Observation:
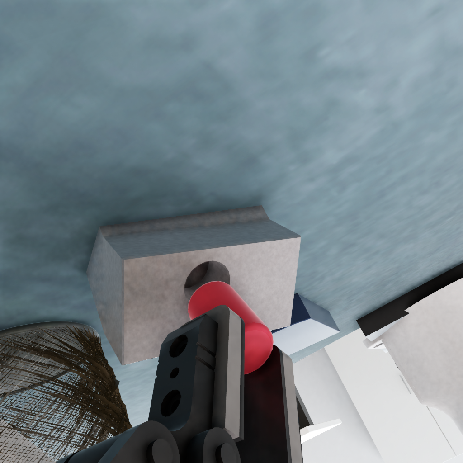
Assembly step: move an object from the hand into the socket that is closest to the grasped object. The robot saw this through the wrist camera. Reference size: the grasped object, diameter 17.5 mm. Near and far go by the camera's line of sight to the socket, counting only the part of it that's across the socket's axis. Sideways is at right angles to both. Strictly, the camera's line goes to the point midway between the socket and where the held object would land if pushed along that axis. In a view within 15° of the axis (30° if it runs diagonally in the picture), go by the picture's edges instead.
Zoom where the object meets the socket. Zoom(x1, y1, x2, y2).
zoom(160, 220, 320, 380)
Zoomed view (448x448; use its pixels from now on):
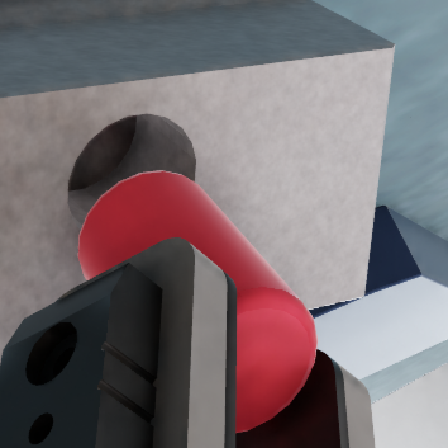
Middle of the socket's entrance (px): [133, 181]
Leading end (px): [142, 231]
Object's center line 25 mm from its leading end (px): [231, 347]
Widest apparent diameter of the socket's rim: 143 px
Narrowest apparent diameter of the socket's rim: 114 px
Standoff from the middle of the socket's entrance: 9 mm
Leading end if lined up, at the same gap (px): [166, 210]
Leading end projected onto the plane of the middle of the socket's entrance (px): [111, 201]
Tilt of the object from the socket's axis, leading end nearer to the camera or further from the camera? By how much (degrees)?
Further, 1 deg
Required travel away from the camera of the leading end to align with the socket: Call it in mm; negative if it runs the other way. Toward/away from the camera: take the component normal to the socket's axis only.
0
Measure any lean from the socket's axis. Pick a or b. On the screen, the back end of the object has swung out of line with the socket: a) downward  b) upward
a
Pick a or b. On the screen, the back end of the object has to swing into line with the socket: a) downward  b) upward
b
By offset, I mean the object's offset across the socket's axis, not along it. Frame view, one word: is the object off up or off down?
down
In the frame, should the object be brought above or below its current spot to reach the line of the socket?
Above
